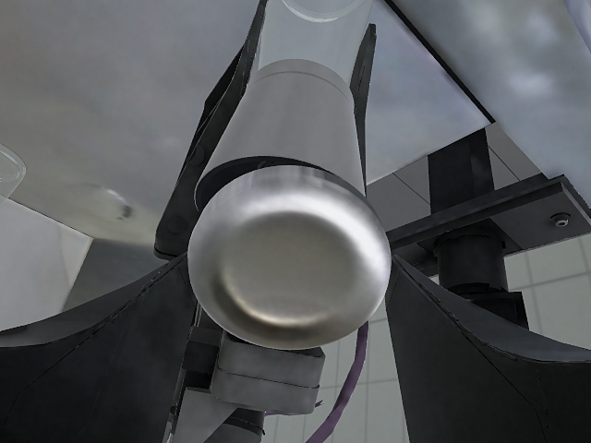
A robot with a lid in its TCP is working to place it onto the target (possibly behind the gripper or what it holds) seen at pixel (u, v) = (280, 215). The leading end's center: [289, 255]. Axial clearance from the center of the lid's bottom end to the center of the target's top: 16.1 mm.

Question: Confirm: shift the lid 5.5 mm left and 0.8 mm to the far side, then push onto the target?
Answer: No. Tilt the lid's tail end 2° left and 28° to the far side, pivoting on its leading end. Then make that move, and guide it straight on.
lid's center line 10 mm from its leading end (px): [288, 272]
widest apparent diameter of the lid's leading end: 193 px
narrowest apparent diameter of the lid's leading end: 163 px
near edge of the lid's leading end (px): [303, 166]
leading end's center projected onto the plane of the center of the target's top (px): [295, 216]
